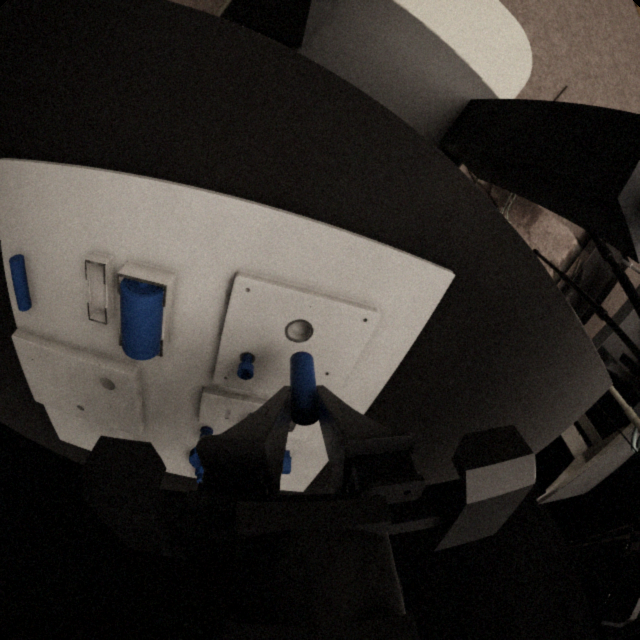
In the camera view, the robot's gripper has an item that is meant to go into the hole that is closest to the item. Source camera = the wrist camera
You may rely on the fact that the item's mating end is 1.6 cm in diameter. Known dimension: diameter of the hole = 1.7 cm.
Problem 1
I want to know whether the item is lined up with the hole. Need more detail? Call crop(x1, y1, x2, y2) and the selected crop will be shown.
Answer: crop(200, 310, 360, 470)
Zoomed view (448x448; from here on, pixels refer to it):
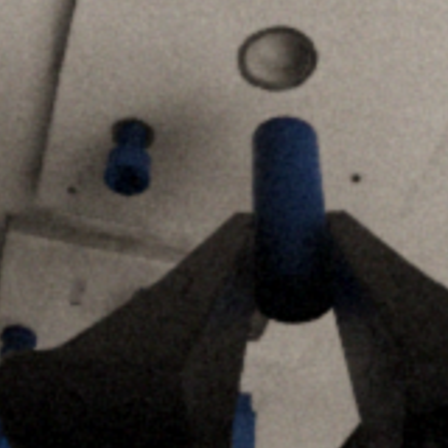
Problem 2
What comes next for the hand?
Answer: It's lined up and straight, so slide it straight in.
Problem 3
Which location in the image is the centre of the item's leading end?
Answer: (284, 140)
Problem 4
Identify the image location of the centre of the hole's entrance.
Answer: (277, 59)
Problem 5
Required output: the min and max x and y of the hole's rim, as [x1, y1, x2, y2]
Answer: [245, 33, 308, 84]
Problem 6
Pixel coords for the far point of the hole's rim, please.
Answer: (279, 84)
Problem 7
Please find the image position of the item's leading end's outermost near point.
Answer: (282, 114)
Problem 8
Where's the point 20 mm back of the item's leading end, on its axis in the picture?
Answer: (287, 199)
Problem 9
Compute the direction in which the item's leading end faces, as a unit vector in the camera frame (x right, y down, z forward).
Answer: [-0.08, -0.55, 0.83]
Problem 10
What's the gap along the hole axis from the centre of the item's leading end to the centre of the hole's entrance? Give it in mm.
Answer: 32.5 mm
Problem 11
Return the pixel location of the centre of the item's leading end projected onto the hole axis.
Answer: (283, 141)
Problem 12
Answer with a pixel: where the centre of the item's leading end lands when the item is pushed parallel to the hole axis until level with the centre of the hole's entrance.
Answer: (277, 58)
